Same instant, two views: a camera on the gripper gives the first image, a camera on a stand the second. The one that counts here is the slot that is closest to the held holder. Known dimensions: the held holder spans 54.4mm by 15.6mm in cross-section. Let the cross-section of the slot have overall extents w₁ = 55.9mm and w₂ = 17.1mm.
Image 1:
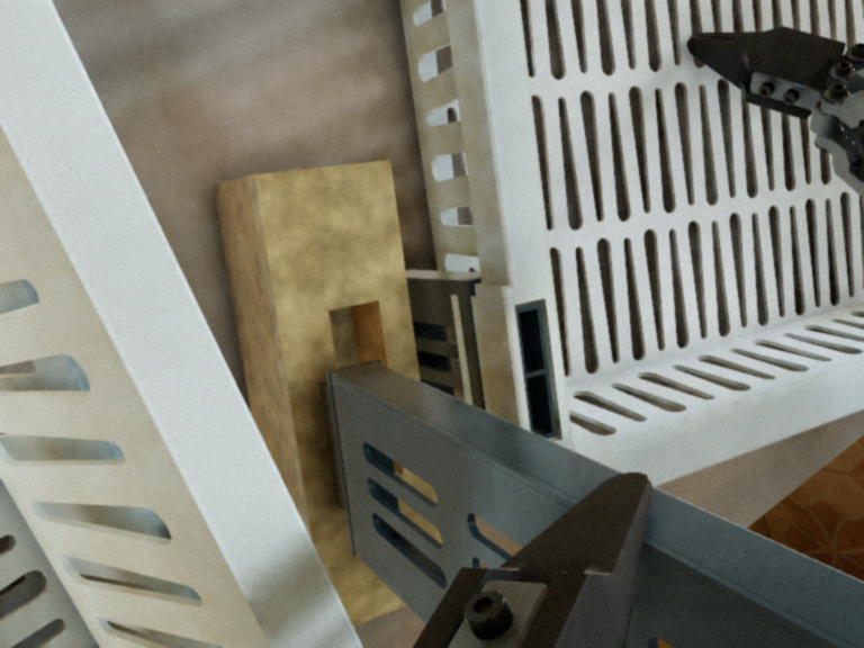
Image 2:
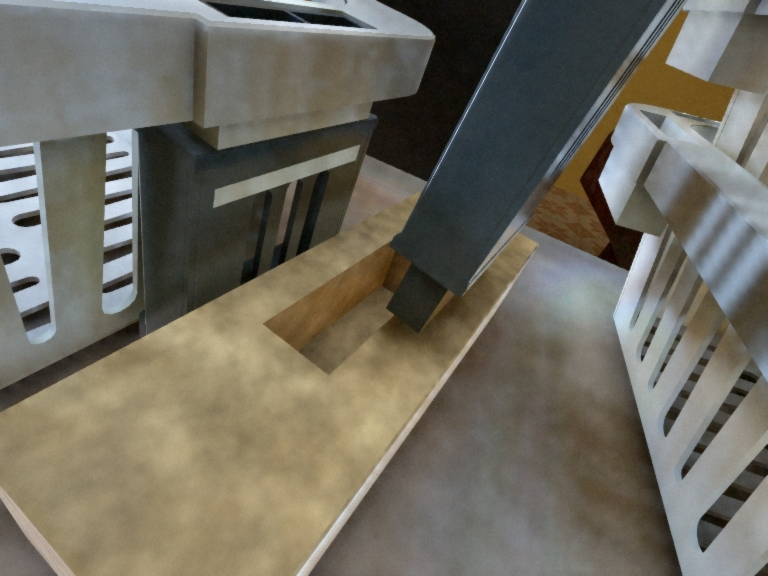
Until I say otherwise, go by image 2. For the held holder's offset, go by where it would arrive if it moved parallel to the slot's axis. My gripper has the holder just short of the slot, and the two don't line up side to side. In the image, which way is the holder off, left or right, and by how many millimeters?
Right, 14.2 mm
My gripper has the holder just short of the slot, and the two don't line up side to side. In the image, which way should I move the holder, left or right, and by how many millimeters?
Left, 14.2 mm
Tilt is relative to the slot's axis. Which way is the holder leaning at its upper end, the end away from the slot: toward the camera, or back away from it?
Back away from it
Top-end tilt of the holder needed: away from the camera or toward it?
The top end needs tilting 2.8° toward the camera.
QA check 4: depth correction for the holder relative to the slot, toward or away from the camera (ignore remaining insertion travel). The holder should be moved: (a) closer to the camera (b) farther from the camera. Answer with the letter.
a
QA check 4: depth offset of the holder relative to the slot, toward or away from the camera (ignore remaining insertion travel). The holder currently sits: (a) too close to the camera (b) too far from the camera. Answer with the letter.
b
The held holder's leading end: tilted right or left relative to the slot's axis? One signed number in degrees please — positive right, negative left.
-5.6
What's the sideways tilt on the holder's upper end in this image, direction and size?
Right, 5.6°
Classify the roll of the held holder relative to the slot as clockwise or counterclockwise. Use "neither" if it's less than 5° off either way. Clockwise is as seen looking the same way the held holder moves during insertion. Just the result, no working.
neither
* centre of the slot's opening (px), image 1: (366, 394)
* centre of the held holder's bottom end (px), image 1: (341, 440)
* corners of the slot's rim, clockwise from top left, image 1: (328, 310), (378, 300), (403, 474), (355, 488)
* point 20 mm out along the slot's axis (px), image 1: (397, 402)
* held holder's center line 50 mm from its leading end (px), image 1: (412, 490)
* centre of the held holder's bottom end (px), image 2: (436, 287)
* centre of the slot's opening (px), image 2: (373, 288)
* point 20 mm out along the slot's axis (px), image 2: (399, 218)
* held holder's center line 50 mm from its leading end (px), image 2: (564, 90)
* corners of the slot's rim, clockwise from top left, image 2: (262, 323), (402, 233), (450, 263), (328, 375)
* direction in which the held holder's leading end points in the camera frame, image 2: [-0.39, 0.72, 0.58]
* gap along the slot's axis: 2.0 mm
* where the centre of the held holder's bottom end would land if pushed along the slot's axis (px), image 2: (433, 293)
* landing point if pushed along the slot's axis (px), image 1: (338, 439)
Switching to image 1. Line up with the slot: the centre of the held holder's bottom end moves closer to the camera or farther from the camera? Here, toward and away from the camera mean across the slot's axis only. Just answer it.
farther
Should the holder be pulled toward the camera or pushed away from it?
pushed
